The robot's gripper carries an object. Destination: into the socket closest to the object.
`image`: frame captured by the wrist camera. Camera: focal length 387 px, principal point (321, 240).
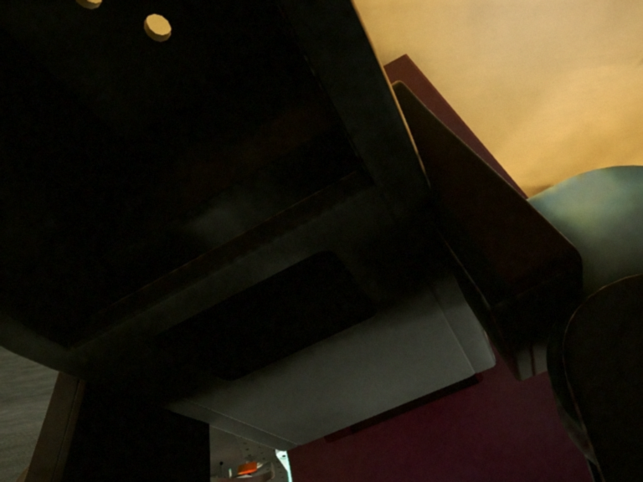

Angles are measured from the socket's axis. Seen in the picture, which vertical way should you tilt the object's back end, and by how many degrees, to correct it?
Down, 7°

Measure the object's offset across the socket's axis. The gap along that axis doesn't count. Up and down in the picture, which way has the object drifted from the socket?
Down

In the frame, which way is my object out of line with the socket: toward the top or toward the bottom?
bottom

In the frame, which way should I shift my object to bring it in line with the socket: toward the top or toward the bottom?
top

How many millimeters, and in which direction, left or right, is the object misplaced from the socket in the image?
3.6 mm, right

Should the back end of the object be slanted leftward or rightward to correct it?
It should be slanted rightward.

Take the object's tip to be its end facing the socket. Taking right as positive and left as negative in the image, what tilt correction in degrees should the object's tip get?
-5°

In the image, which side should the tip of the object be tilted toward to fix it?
Left
